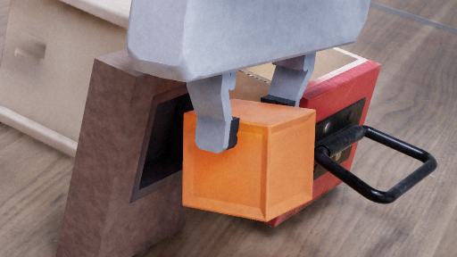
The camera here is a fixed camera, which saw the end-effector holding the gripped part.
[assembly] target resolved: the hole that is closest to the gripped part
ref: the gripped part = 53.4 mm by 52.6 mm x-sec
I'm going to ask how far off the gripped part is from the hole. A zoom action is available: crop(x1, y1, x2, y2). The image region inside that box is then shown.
crop(150, 7, 400, 257)
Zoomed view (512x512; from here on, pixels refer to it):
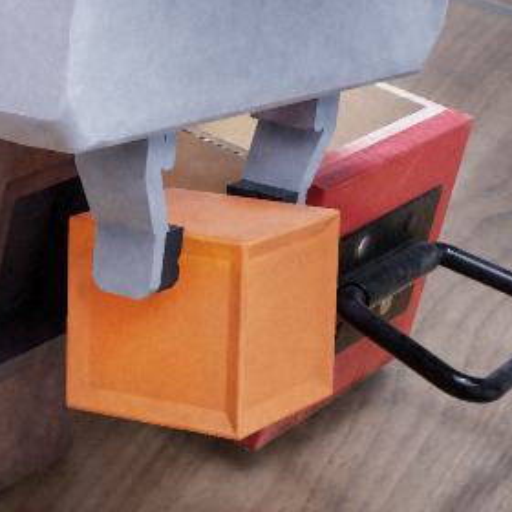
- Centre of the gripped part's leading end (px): x=118, y=294
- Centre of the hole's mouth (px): x=50, y=265
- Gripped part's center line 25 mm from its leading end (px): x=197, y=306
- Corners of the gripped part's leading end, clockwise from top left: x=67, y=216, x=170, y=186, x=165, y=366, x=64, y=407
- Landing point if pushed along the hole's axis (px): x=50, y=262
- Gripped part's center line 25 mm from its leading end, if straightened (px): x=194, y=329

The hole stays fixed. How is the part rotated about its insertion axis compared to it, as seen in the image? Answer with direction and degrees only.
clockwise 3.3 degrees

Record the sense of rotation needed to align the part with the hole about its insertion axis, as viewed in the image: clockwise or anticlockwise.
anticlockwise

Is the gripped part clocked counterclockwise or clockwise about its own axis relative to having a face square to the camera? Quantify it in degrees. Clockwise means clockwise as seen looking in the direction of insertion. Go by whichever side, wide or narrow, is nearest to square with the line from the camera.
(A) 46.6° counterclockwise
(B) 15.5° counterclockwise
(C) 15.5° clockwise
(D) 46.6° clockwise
B

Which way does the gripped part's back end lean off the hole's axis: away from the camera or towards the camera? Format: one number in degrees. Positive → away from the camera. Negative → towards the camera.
-7.6

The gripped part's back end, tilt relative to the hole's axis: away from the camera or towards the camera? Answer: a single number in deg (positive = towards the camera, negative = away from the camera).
7.6
